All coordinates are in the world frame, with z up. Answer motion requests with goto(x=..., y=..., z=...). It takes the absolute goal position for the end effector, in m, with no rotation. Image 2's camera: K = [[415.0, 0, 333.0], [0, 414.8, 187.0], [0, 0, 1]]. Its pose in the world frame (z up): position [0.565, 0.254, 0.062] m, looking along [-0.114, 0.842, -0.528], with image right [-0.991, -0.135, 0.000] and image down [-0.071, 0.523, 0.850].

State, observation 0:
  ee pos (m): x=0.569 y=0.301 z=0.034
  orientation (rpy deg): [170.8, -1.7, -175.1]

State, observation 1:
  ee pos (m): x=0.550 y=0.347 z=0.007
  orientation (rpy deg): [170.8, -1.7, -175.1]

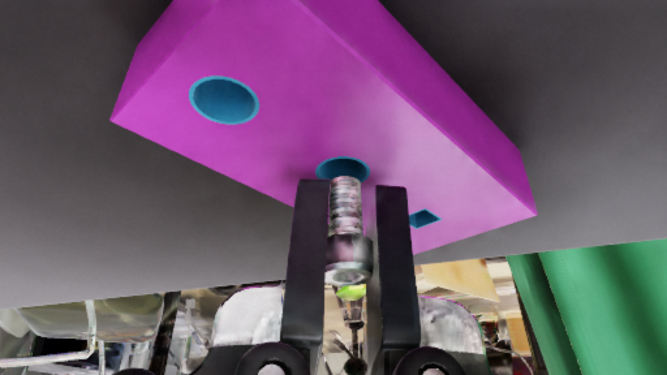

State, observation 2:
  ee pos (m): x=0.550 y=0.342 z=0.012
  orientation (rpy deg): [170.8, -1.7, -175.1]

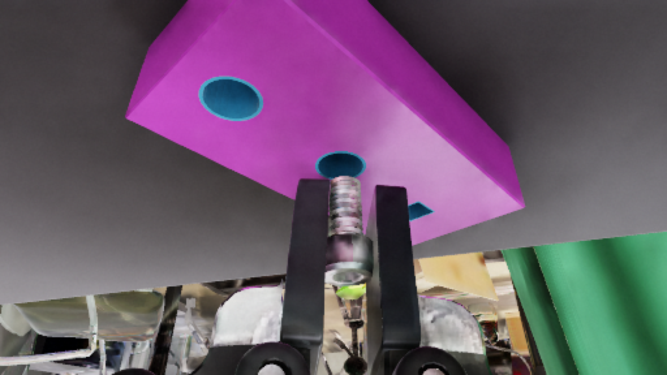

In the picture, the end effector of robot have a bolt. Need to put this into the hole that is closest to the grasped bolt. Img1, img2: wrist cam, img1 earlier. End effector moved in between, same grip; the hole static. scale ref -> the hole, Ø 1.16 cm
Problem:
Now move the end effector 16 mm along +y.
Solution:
goto(x=0.550, y=0.358, z=0.012)
